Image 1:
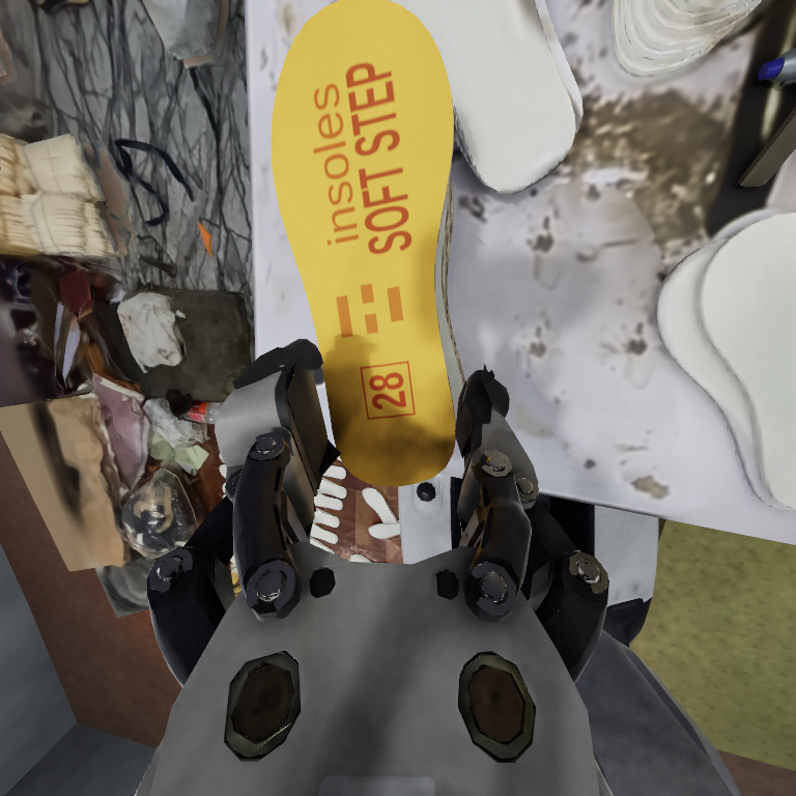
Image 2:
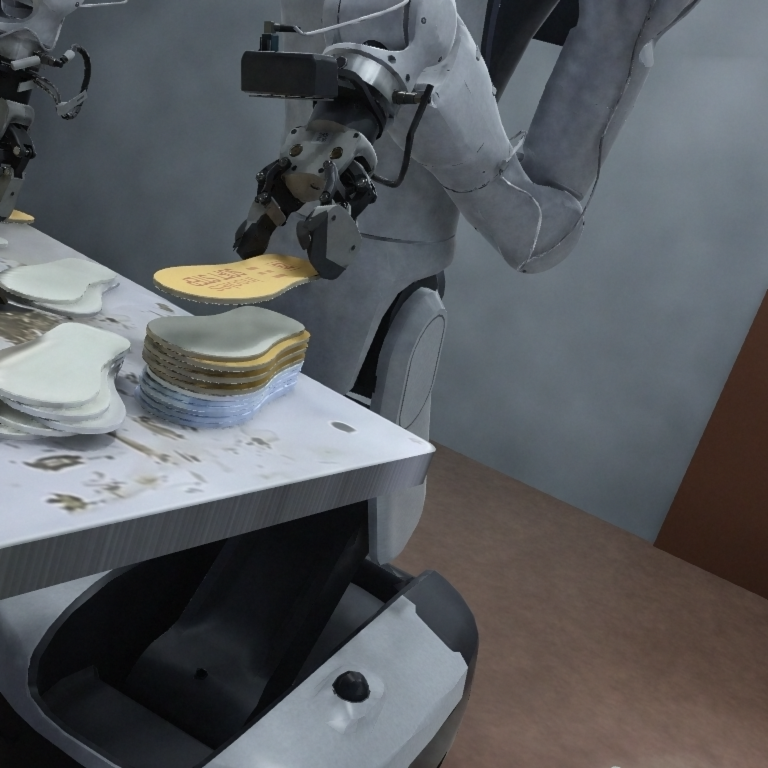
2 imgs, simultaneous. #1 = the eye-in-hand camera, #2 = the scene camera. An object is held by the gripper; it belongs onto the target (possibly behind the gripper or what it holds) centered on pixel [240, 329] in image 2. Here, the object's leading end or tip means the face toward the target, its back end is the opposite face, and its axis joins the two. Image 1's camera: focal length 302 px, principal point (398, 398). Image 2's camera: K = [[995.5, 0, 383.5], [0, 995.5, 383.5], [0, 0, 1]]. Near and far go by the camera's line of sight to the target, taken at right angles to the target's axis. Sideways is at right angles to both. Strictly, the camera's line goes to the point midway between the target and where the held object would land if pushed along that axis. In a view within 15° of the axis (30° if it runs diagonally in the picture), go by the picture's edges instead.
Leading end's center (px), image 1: (366, 269)
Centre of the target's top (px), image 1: (388, 283)
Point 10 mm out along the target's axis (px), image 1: (383, 281)
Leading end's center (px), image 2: (253, 280)
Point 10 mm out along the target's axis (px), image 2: (243, 317)
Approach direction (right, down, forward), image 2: [-0.32, 0.91, 0.26]
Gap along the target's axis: 39.0 mm
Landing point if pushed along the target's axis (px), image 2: (238, 329)
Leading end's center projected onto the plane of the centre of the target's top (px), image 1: (389, 282)
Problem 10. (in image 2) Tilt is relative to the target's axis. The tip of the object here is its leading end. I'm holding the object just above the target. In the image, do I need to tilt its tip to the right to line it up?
No
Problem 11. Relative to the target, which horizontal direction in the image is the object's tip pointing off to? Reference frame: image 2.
Right
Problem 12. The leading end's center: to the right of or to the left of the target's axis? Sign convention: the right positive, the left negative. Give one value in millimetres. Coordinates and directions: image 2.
-1.0
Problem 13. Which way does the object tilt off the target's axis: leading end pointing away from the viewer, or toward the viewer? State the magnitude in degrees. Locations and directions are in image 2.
Away, 1.7 deg
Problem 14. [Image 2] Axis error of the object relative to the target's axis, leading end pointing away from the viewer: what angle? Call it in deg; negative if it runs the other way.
1.7
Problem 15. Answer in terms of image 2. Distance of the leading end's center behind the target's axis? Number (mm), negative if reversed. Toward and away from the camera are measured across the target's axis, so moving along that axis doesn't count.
-0.2
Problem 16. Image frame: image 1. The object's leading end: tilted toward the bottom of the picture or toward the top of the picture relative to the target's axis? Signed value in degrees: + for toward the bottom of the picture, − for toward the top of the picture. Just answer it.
7.0
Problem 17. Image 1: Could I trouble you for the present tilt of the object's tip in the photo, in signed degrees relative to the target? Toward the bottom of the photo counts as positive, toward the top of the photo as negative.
+7.0°
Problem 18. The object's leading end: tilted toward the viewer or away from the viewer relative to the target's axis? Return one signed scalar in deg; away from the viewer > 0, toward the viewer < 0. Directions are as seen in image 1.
2.2
